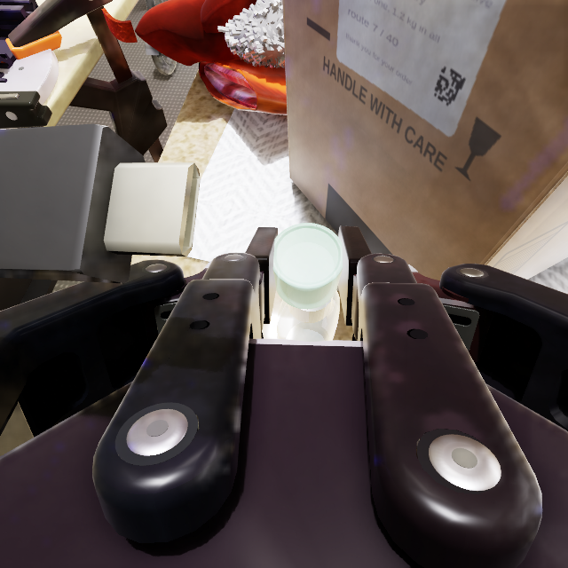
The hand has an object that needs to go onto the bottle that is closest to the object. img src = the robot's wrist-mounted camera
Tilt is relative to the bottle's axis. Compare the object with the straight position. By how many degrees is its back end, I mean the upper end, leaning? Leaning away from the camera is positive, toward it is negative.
-4°
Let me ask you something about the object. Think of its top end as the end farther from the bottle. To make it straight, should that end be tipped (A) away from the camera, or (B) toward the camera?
A
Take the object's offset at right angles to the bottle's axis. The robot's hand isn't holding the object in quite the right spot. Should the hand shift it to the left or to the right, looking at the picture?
It should shift it to the right.
